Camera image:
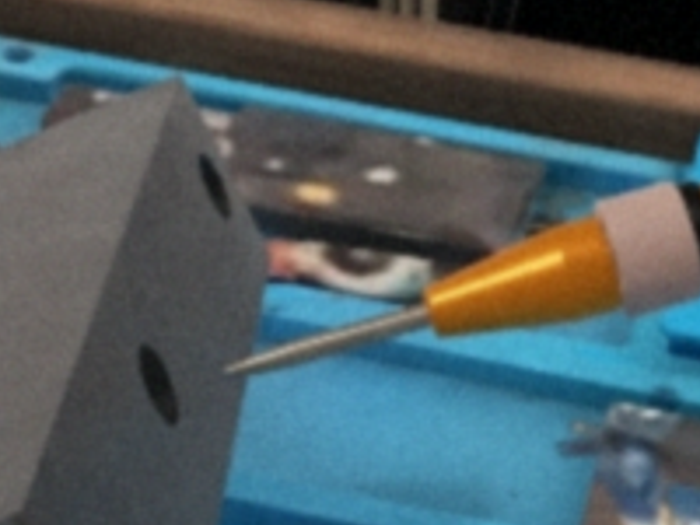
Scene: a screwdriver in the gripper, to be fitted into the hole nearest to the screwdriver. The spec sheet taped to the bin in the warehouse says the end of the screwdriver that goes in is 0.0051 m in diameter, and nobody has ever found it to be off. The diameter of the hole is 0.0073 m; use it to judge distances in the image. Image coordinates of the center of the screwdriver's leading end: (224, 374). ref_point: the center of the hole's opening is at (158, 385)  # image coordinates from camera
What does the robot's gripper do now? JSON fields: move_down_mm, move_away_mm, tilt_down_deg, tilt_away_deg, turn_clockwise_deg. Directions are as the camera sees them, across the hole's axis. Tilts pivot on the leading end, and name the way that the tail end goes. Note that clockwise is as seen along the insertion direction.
{"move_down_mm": -1.1, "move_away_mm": -3.2, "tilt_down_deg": -5, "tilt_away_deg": -10, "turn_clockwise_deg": 0}

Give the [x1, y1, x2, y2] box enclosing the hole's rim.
[138, 344, 178, 426]

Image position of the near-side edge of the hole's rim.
(146, 390)

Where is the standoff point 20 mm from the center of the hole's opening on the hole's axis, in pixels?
(378, 298)

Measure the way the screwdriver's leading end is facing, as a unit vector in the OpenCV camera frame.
[-0.96, 0.28, -0.04]

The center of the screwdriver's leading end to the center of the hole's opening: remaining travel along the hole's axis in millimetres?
5 mm

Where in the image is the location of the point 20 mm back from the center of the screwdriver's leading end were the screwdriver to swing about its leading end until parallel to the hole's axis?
(441, 287)

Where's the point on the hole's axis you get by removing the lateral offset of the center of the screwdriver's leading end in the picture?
(209, 365)

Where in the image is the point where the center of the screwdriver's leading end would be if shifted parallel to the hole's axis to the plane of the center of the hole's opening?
(174, 393)

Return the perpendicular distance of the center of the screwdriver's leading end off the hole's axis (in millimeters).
3 mm
